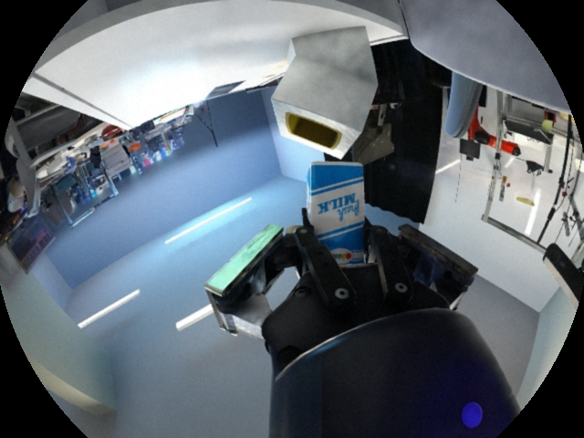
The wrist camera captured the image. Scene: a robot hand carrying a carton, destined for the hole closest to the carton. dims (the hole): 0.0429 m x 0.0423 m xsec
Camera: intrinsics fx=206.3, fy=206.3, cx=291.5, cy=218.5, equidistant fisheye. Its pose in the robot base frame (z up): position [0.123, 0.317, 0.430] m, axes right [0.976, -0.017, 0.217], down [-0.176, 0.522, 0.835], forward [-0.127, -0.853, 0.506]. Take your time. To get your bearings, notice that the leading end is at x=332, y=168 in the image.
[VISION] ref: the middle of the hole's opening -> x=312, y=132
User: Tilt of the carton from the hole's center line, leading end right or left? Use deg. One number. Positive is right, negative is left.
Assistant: -23

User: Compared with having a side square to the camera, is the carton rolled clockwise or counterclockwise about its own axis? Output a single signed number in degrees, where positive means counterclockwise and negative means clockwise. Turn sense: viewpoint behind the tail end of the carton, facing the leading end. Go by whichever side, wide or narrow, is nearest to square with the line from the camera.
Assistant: -11

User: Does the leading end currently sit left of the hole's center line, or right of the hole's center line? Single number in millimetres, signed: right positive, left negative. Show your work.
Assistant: Leading end at x=332, y=168, hole at x=312, y=132
Gap along the axis ≈ 22.8 mm
Pushed straight in, it lands at x=342, y=143
Its miss has a component of 31.9 px right
Scale that way ≈ 1.22 px/mm
Offset = 31.9 / 1.22 = 26.1 mm
Final answer: 26.1

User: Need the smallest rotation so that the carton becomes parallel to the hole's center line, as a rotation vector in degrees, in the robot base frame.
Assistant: [0, -19, 13]

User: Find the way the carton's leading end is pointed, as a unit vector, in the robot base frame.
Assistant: [0.17, -0.53, -0.83]

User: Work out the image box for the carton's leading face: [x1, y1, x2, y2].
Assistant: [306, 160, 363, 174]

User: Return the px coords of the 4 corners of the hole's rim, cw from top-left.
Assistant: x=287, y=112, x=340, y=132, x=332, y=149, x=290, y=133

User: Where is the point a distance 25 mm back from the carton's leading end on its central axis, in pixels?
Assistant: x=333, y=199

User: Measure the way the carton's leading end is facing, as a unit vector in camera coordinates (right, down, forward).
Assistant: [0.00, -1.00, 0.01]

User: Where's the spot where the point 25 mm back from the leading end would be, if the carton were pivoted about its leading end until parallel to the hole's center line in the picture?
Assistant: x=320, y=196
